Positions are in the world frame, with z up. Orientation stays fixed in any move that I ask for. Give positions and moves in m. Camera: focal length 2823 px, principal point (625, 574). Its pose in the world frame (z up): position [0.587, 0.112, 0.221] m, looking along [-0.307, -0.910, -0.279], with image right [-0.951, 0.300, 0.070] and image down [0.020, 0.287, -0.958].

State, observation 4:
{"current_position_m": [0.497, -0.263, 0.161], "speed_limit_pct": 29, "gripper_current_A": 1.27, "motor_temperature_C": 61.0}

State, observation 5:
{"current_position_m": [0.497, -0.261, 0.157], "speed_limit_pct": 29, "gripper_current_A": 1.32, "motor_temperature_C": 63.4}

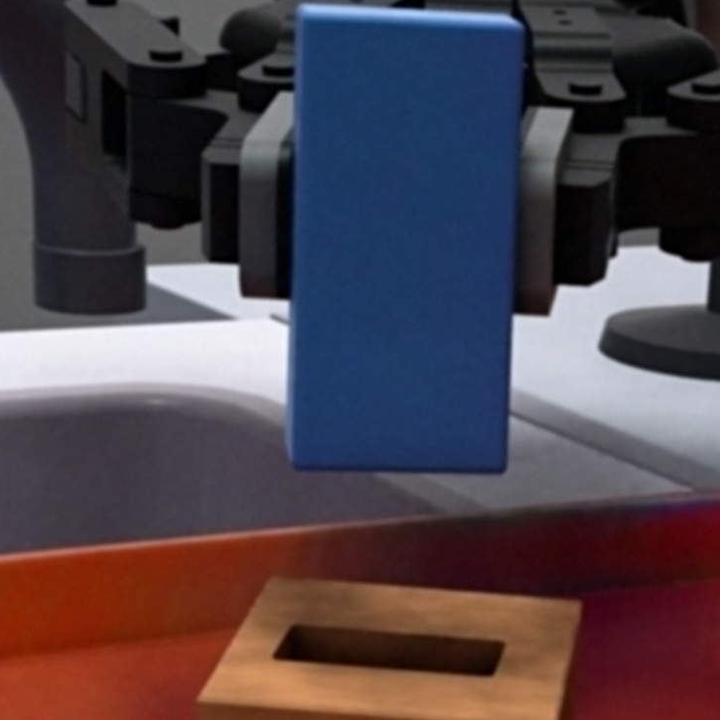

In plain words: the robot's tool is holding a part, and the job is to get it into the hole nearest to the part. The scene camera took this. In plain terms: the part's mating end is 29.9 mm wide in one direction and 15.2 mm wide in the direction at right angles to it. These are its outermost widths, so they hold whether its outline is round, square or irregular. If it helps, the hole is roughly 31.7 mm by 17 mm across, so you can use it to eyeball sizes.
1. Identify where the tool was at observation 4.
[0.497, -0.263, 0.161]
